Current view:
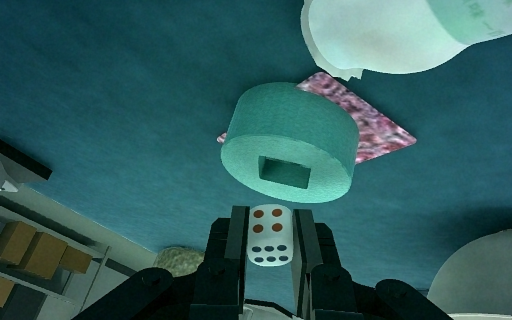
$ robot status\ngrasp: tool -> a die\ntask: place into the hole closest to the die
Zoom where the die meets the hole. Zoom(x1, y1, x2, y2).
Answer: zoom(190, 110, 370, 290)
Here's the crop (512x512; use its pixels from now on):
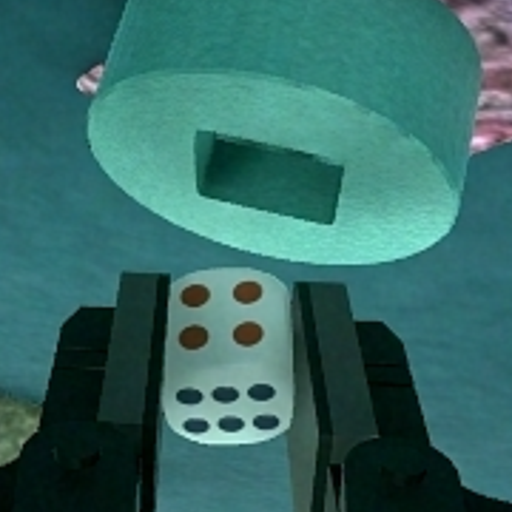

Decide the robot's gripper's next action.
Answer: Swing the die's back end 10 deg to the left and 20 deg away from the viewer, pivoting on its leading end. Turn it 9 deg clockwise, as seen from its back end. Shift the die 2.3 mm away from the viewer. Then guide it straight in.

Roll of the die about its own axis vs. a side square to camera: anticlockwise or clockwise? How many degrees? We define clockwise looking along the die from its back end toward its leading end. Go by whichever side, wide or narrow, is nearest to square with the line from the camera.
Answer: anticlockwise, 8 deg

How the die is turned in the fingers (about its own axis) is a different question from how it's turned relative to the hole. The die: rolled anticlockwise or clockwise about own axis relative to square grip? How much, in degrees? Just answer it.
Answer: anticlockwise, 10 deg

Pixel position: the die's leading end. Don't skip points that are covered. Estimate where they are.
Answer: (230, 305)

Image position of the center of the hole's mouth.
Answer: (266, 179)

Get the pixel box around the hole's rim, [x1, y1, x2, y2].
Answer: [193, 127, 345, 227]

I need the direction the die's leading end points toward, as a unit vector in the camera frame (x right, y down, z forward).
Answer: [0.06, -0.68, 0.73]

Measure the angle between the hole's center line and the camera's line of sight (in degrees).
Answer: 63 deg

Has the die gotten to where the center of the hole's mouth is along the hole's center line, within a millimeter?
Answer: no

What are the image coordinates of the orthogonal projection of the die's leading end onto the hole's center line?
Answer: (231, 311)

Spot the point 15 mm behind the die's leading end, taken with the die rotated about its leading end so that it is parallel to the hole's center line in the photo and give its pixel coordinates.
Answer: (204, 405)

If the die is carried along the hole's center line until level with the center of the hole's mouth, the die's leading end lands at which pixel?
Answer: (266, 172)
